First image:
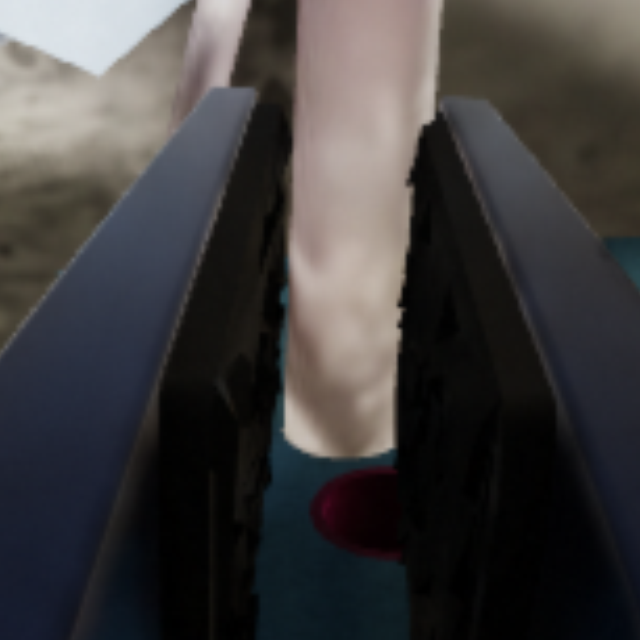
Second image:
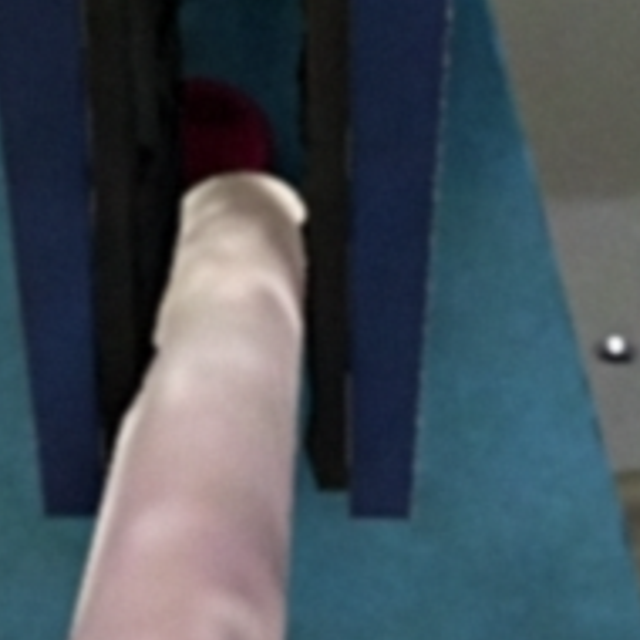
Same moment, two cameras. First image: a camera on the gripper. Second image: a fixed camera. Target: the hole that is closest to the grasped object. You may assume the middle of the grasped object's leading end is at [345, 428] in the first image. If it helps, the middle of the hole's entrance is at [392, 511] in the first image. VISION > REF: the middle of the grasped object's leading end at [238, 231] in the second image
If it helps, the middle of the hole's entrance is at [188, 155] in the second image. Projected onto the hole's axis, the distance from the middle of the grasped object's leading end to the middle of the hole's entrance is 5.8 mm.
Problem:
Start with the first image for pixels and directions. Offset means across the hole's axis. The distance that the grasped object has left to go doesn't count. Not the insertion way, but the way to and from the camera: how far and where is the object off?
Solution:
3.3 mm too far from the camera
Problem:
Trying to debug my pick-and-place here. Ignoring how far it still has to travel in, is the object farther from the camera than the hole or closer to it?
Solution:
Farther
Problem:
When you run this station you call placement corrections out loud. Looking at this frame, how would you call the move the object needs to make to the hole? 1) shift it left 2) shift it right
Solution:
2
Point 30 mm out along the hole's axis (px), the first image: [424, 173]
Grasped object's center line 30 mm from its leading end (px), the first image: [366, 76]
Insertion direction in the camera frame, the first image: [-0.03, 0.91, 0.41]
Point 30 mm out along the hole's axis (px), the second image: [136, 351]
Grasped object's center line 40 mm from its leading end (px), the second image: [184, 589]
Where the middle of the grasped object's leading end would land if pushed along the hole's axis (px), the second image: [244, 199]
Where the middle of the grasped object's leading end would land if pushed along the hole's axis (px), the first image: [341, 484]
